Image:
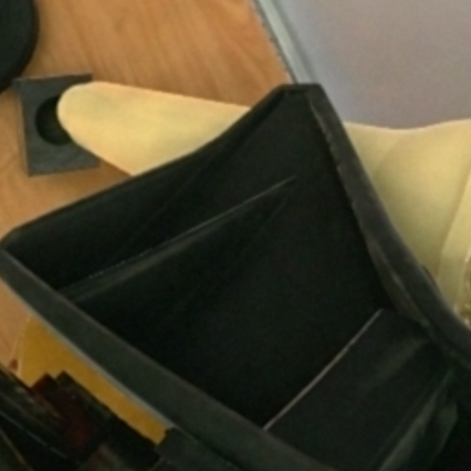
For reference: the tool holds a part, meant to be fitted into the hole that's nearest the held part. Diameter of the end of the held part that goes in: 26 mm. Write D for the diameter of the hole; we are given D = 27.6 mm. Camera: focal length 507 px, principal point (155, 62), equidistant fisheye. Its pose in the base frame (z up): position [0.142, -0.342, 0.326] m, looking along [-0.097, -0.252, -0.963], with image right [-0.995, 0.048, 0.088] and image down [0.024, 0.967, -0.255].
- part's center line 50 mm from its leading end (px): (125, 125)

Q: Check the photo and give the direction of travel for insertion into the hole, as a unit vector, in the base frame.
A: [0.33, -0.22, -0.92]
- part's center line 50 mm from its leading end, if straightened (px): (116, 116)
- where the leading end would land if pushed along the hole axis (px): (64, 106)
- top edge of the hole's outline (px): (59, 95)

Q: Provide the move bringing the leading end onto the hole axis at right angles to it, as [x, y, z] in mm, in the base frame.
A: [3.1, 7.9, -0.8]
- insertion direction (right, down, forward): [-0.42, 0.03, 0.91]
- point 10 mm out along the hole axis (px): (63, 122)

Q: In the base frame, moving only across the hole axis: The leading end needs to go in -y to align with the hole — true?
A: no

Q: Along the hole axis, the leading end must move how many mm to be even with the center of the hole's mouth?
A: Can't tell exactly from nearly end-on: about 24 to 53 mm. A look from the side would settle it.
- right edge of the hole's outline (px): (83, 120)
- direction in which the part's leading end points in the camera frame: [-0.49, -0.05, 0.87]

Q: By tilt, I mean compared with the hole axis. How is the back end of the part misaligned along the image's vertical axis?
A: Tilted down

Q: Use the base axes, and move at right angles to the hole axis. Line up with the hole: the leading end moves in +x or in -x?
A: +x
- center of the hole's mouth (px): (59, 120)

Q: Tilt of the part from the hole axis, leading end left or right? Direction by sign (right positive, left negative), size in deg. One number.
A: -4

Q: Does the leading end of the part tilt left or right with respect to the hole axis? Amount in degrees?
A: left, 4 degrees
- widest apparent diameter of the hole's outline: 50 px
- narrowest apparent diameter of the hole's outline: 48 px
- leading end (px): (81, 109)

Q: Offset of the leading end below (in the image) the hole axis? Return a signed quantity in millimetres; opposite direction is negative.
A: -8.0

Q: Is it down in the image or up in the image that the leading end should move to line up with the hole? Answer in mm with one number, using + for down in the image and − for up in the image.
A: 8.0
